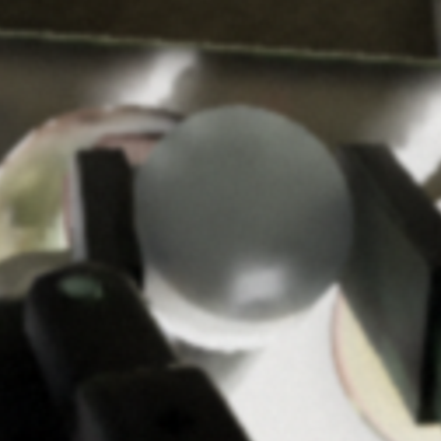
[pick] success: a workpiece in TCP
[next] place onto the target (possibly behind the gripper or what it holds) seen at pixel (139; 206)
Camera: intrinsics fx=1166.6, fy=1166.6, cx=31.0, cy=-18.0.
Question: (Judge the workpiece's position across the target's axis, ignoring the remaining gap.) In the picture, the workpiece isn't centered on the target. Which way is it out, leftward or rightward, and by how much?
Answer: Rightward, 11.9 mm
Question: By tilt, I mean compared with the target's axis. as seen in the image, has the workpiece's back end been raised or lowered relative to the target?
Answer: it's been raised.
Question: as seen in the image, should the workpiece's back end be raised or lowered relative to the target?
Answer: it should be lowered.
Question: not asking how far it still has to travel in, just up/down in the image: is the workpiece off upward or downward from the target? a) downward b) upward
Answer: a
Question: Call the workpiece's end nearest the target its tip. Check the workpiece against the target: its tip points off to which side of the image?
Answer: Left
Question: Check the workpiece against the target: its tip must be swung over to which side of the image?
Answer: Right
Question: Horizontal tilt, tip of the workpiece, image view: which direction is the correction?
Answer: Right
